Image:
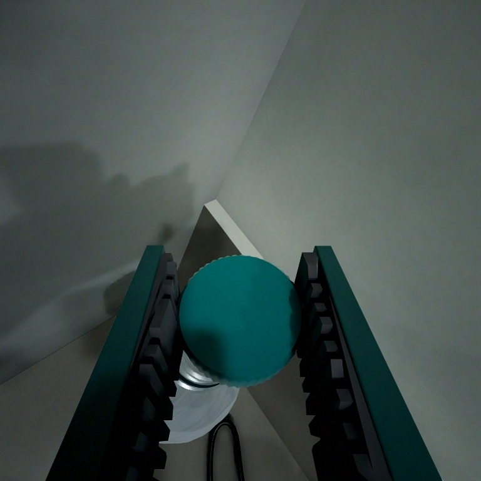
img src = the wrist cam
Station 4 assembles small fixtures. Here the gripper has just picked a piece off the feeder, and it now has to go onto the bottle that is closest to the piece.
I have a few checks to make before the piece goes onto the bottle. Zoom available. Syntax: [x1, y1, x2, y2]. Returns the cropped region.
[140, 220, 340, 420]
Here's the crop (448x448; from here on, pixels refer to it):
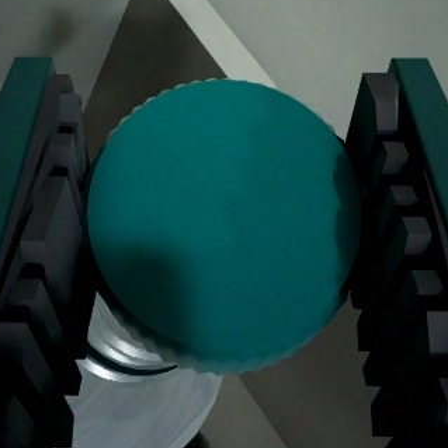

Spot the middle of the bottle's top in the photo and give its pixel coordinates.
[165, 265]

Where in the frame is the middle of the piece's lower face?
[223, 229]

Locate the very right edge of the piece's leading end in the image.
[350, 228]

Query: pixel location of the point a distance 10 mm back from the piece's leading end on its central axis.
[224, 203]

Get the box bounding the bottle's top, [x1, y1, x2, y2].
[75, 180, 246, 366]

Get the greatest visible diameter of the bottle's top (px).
186

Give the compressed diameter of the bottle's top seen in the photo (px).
171

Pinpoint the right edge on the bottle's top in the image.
[248, 270]

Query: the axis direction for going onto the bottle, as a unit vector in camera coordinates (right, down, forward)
[-0.35, 0.48, 0.80]

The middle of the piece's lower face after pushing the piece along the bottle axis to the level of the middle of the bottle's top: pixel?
[167, 265]

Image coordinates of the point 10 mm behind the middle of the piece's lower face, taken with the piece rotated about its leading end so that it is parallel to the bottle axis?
[254, 208]

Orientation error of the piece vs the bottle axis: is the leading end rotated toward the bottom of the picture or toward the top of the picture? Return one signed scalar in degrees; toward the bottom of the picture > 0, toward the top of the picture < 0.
2

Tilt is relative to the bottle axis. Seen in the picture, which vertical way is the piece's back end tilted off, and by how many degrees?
Up, 2°

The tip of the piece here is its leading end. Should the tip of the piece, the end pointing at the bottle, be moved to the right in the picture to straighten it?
No

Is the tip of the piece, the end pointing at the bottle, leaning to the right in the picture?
Yes
